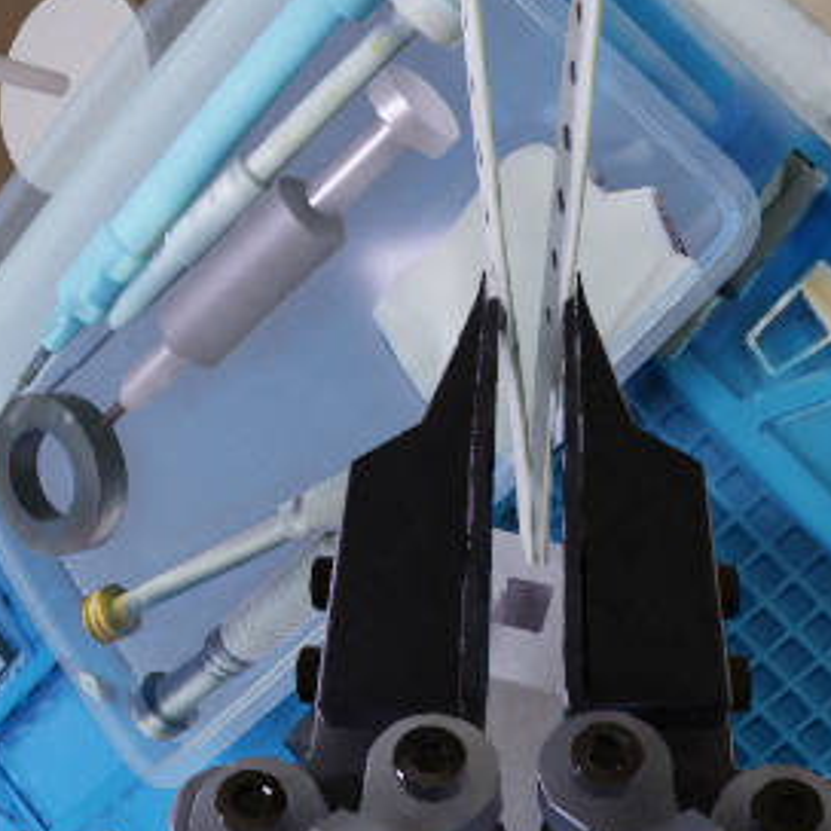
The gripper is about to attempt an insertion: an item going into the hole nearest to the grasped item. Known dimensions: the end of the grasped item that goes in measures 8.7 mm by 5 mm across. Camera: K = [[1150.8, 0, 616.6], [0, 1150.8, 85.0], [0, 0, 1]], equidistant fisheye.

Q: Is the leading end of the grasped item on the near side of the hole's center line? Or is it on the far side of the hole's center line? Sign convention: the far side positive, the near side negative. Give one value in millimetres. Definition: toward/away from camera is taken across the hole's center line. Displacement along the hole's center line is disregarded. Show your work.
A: Leading end at (534, 545), hole at (523, 604)
Gap along the axis ≈ 11.6 mm
Pushed straight in, it lands at (525, 603)
Its miss has a component of 0.4 px to the far side
Scale that way ≈ 4.42 px/mm
Offset = 0.4 / 4.42 = 0.1 mm
Answer: 0.1
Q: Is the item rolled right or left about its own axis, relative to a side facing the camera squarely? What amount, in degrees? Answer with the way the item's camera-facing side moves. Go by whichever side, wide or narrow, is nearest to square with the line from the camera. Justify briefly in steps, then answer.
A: Across its leading end, its midline runs from (523, 547) to (544, 544)
Square to the camera, that would run from (523, 545) to (544, 545)
So it's rolled about 10° right
Answer: 10° right
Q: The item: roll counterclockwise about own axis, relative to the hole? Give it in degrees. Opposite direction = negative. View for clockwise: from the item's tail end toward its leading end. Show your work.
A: Across its leading end, its midline runs from (523, 547) to (544, 544)
Matched to the hole, that would run from (523, 544) to (544, 547)
So it's rolled about 24° counterclockwise
Answer: 24
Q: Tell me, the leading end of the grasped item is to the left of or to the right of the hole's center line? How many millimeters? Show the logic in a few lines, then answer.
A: Leading end at (534, 545), hole at (523, 604)
Gap along the axis ≈ 11.6 mm
Pushed straight in, it lands at (525, 603)
Its miss has a component of 1.6 px right
Scale that way ≈ 6.79 px/mm
Offset = 1.6 / 6.79 = 0.2 mm
Answer: 0.2 mm right
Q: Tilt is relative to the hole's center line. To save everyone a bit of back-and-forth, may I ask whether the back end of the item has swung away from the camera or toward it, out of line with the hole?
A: Toward
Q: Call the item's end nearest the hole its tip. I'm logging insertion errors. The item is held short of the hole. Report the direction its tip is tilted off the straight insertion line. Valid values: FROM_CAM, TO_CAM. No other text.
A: FROM_CAM
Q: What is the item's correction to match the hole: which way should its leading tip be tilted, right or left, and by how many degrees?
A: Left, 6 degrees
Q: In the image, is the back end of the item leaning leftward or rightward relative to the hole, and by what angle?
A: Leftward, 6°
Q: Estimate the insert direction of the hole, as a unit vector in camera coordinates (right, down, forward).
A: [-0.15, 0.95, 0.28]
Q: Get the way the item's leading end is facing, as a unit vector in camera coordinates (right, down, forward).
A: [-0.04, 0.90, 0.44]
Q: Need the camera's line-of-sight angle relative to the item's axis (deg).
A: 41
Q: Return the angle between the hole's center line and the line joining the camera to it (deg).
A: 48
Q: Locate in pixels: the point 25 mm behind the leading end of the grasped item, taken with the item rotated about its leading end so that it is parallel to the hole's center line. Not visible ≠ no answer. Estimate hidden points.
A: (555, 402)
